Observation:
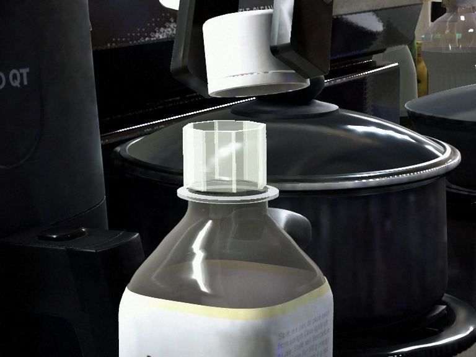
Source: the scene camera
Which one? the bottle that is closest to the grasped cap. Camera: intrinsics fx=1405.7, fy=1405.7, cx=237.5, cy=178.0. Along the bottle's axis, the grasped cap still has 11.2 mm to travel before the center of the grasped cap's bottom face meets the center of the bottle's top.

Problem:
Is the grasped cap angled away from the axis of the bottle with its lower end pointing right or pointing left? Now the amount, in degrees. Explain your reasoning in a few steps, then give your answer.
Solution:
Lower end at (259, 91)
20 mm back along its center line: (252, 26)
If it were straight, that would be at (258, 25)
The difference has a component of 6.3 px left
At about 3.3 px/mm, that's 6.3 / 3.3 = 1.9 mm
Its top leans asin(1.9 / 20) = 5° that way, so its lower end points right
=> right, 5°

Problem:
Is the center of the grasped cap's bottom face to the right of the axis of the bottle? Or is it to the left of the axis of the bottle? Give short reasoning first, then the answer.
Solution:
Lower end at (259, 91), bottle at (224, 125)
Gap along the axis ≈ 11.2 mm
Pushed straight on, it lands at (260, 127)
Its miss has a component of 35.7 px right
Scale that way ≈ 3.25 px/mm
Offset = 35.7 / 3.25 = 11.0 mm
=> right

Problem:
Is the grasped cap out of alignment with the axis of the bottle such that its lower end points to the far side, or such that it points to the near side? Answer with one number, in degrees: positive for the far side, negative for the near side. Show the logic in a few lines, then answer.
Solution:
If it were straight, the grasped cap would be seen about 84° from end-on
It's seen about 95° from end-on
Its top leans 95 - 84 = 11° to the far side, so its lower end points to the near side
=> -11

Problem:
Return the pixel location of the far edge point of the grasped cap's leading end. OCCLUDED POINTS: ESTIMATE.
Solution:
(259, 95)

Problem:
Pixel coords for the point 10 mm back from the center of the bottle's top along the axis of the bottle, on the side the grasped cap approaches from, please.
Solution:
(223, 93)

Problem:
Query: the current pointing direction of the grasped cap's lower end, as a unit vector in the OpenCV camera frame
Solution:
[0.11, 0.99, -0.03]

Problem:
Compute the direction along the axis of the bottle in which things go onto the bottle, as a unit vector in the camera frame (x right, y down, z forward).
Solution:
[0.02, 0.99, 0.17]

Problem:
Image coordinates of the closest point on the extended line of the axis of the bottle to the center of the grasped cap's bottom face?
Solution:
(223, 89)
